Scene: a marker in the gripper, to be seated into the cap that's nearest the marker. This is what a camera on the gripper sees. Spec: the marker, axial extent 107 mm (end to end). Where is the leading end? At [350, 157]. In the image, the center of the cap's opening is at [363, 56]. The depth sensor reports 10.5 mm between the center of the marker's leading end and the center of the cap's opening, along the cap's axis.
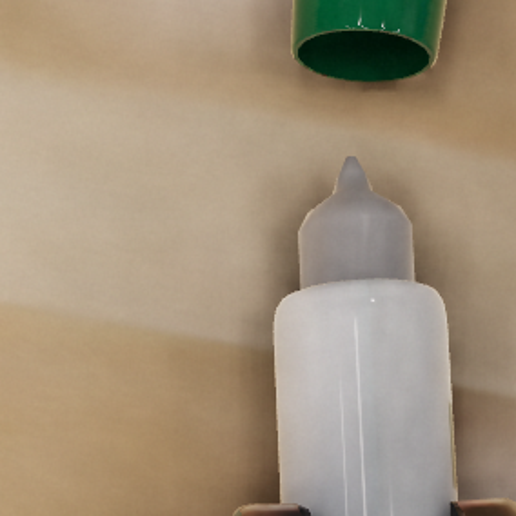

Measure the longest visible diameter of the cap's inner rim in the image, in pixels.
132 px

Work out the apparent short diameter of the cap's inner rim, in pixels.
51 px

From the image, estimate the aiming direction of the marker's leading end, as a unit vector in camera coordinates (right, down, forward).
[-0.02, -0.99, 0.15]

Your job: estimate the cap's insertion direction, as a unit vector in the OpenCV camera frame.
[0.12, -0.98, 0.13]

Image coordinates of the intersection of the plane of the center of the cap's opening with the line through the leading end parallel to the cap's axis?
[360, 62]

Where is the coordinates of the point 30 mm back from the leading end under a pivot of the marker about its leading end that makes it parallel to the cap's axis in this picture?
[322, 437]

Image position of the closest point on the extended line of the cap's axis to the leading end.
[353, 152]

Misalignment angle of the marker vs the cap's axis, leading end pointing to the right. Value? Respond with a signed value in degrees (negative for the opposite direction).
-8.3

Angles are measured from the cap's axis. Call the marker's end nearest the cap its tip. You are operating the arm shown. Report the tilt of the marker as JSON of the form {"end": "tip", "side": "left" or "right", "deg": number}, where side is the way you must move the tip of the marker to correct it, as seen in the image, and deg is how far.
{"end": "tip", "side": "right", "deg": 8.3}

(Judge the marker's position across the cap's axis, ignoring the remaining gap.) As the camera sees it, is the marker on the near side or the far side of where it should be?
the far side

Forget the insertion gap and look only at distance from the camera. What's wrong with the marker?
Too far from the camera.
